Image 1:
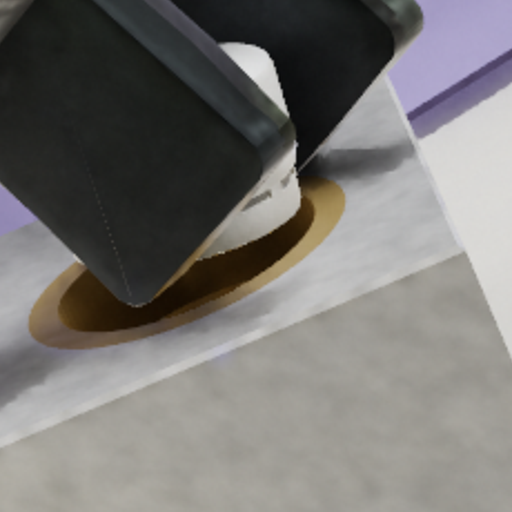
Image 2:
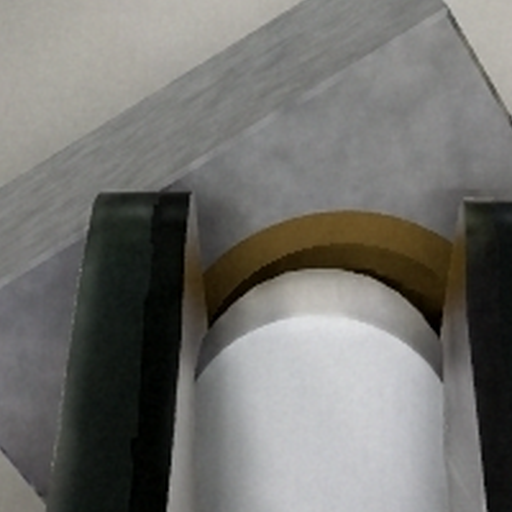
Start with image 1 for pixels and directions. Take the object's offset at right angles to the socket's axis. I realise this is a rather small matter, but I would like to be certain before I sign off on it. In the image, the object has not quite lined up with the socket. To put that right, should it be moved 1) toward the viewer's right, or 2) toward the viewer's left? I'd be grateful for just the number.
2

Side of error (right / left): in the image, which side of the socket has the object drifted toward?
Right

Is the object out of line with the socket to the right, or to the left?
right

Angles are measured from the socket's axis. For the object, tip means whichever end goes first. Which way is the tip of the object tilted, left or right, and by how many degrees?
Left, 9.6 degrees

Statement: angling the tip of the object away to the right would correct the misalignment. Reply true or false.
true

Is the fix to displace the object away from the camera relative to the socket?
No

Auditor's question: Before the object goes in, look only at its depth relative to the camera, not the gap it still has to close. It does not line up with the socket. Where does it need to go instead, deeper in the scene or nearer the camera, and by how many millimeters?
Nearer the camera, 1.2 mm
